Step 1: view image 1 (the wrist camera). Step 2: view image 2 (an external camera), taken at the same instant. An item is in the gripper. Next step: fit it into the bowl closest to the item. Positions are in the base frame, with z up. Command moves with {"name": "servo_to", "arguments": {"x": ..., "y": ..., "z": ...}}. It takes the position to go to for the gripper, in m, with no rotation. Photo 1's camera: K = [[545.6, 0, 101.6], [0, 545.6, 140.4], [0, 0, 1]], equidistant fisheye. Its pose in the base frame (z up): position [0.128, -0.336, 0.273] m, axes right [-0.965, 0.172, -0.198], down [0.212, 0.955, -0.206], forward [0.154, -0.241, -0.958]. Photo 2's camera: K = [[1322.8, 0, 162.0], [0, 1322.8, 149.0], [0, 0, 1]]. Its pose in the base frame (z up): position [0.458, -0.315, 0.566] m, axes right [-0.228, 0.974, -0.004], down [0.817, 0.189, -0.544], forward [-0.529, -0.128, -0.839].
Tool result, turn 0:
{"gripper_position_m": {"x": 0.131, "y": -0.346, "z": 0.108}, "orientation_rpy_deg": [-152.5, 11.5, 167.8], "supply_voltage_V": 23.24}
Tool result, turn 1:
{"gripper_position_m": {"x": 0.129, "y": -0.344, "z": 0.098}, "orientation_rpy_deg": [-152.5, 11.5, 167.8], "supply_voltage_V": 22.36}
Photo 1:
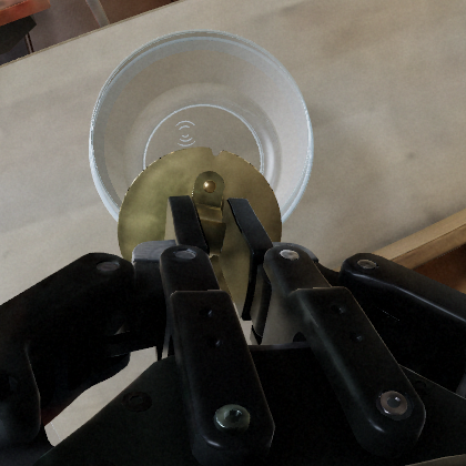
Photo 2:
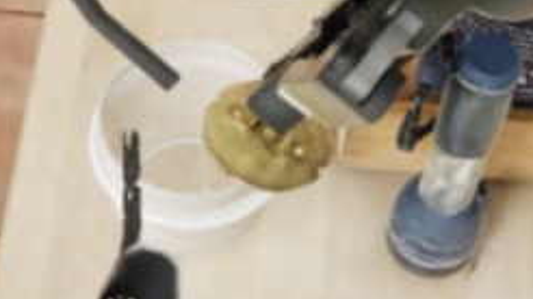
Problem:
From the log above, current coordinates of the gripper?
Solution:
{"x": 0.129, "y": -0.344, "z": 0.098}
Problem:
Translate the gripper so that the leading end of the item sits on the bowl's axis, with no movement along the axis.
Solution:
{"name": "servo_to", "arguments": {"x": 0.122, "y": -0.380, "z": 0.098}}
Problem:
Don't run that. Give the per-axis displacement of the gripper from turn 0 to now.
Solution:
{"x": -0.002, "y": 0.002, "z": -0.010}
